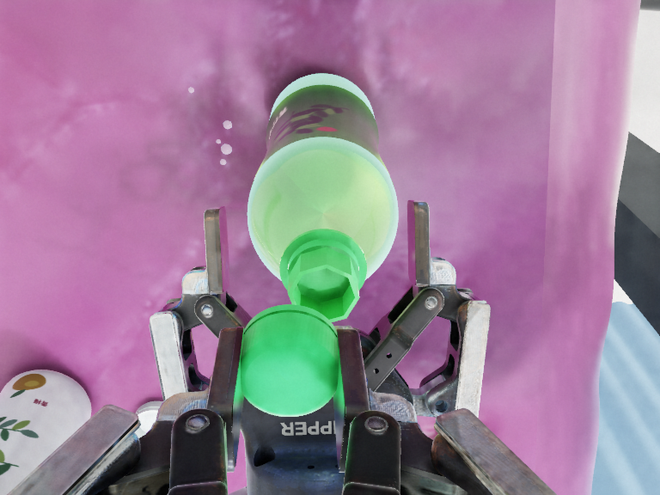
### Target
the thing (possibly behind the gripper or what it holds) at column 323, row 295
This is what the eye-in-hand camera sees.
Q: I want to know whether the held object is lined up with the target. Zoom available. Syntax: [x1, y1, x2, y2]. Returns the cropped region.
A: [150, 190, 400, 440]
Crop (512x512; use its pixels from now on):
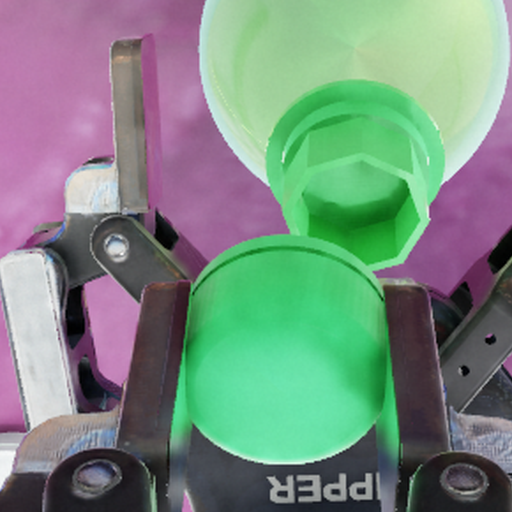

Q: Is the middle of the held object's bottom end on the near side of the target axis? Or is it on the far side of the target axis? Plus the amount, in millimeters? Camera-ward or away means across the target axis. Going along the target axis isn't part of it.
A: 0.4 mm to the near side
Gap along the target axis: 28.7 mm
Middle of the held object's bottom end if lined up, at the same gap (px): (357, 321)

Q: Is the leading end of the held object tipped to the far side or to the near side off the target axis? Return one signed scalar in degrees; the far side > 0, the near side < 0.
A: -1
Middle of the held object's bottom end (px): (288, 317)
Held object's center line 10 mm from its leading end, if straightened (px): (285, 360)
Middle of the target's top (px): (355, 216)
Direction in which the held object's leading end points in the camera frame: [-0.02, -0.49, 0.87]

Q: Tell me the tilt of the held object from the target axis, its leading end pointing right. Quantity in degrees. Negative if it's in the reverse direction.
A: 0
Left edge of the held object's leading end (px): (186, 315)

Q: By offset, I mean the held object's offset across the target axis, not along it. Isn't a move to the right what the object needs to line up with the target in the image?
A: Yes

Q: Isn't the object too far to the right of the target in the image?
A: No
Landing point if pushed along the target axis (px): (294, 213)
